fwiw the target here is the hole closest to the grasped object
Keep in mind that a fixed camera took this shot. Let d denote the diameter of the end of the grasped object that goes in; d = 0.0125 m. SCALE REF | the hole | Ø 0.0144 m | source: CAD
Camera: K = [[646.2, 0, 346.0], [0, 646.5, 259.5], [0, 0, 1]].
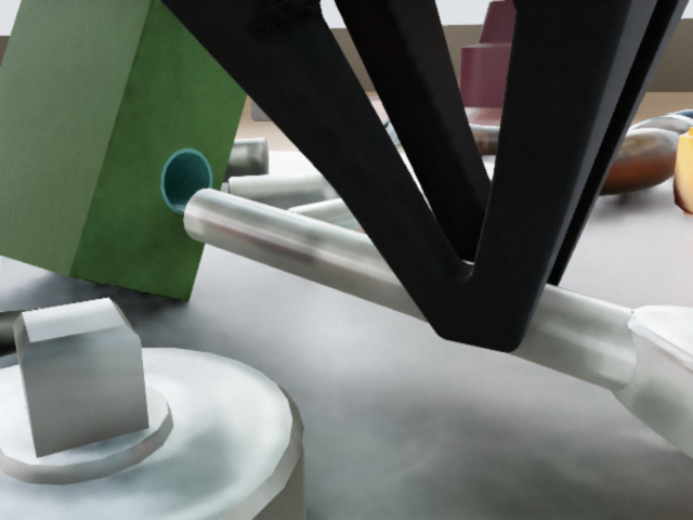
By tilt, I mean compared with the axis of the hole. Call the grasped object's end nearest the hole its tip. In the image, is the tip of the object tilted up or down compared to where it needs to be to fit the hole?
up

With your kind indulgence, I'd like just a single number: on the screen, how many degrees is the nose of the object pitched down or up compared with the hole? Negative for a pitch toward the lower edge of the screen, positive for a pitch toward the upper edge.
+6°

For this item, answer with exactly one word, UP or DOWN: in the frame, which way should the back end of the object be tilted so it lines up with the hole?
UP

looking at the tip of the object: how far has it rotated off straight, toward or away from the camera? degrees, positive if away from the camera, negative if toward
-3°

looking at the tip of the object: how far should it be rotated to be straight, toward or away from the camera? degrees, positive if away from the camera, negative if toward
+3°

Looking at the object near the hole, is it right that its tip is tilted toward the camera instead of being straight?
Yes

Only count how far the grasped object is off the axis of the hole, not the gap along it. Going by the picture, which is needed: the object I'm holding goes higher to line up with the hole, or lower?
higher

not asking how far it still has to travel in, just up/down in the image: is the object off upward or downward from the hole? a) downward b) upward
a

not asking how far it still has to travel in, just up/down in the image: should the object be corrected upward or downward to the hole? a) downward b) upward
b

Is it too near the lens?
Yes

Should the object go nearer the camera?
No

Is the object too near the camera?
Yes
